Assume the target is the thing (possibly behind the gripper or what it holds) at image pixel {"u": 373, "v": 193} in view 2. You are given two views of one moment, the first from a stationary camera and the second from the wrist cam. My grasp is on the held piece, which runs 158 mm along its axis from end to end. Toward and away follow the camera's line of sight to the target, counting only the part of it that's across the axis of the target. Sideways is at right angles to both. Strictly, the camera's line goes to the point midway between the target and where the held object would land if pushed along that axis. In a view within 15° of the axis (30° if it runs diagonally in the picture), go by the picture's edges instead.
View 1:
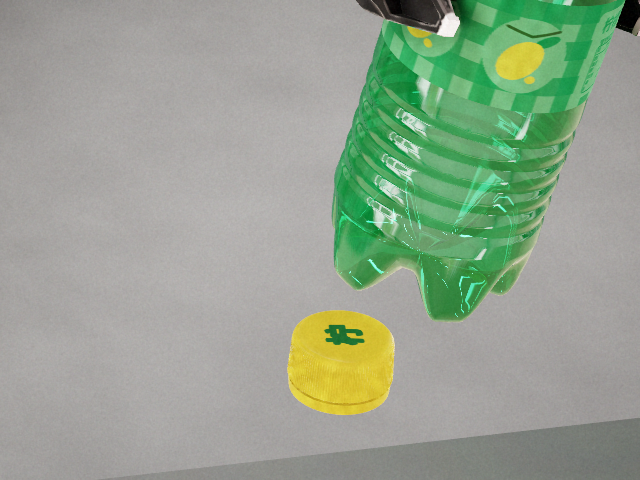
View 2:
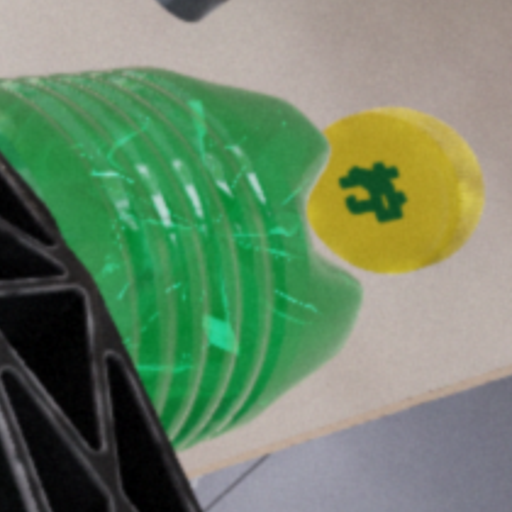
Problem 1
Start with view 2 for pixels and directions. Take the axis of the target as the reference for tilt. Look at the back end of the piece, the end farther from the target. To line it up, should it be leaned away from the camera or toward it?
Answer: Toward it
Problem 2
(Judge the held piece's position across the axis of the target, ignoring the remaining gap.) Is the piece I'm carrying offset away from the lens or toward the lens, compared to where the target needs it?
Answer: It's offset away from the lens.
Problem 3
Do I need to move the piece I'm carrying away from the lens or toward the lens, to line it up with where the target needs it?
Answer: I need to move it toward the lens.
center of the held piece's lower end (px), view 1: (414, 270)
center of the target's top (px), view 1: (344, 334)
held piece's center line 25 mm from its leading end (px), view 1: (439, 195)
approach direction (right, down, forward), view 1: [-0.08, 0.86, 0.51]
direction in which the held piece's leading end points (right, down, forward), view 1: [-0.26, 0.83, 0.50]
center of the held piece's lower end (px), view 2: (232, 228)
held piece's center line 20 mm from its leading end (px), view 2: (158, 245)
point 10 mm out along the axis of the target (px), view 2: (353, 199)
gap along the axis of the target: 21.7 mm
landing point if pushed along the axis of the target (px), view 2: (282, 213)
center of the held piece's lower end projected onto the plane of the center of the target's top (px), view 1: (407, 335)
